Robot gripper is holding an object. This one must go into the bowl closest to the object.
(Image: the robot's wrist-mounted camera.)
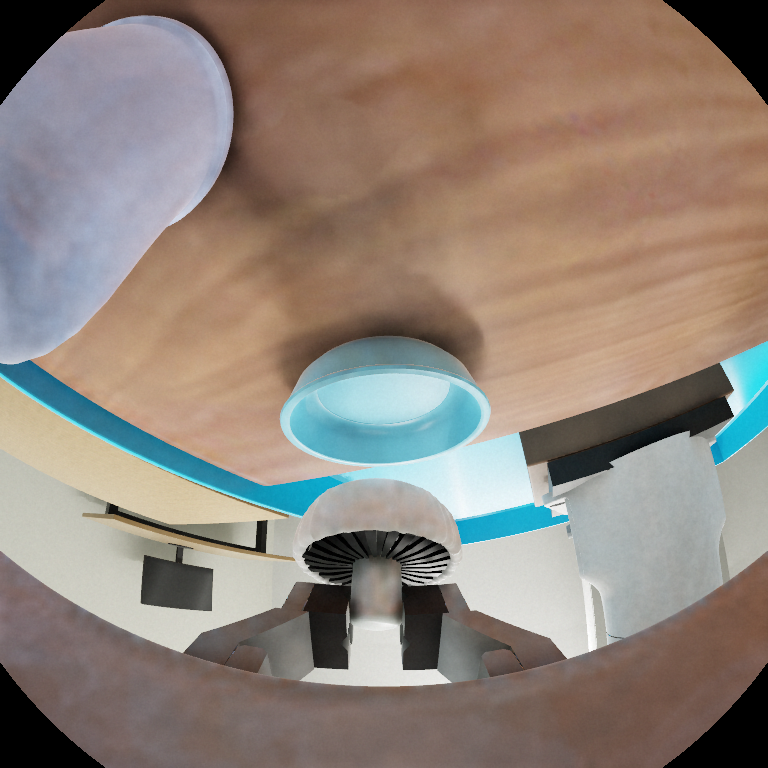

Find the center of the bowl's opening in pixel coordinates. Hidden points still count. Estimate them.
(386, 431)
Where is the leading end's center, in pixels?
(378, 511)
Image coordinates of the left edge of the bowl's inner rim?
(291, 434)
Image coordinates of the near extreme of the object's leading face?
(376, 473)
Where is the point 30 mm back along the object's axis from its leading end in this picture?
(376, 606)
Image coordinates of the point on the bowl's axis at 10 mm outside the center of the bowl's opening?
(387, 458)
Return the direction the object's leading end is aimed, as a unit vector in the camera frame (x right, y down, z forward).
[0.01, -0.55, 0.83]
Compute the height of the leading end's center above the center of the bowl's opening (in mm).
28.8 mm
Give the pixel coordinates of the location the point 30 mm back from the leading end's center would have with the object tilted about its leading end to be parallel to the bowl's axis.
(382, 610)
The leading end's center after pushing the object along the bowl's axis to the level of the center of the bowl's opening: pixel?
(375, 427)
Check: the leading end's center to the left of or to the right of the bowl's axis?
left
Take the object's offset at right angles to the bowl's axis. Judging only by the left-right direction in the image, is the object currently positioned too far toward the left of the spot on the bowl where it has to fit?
Yes
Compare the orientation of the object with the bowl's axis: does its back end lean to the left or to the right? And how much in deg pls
left, 3°
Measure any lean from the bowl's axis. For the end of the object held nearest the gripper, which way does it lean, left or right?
left
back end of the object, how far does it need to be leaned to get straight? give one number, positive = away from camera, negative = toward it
+22°
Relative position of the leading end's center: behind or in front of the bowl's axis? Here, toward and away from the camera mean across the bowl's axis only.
in front
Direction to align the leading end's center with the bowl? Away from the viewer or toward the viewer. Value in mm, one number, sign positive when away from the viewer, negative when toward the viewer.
3.6
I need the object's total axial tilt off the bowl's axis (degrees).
22°
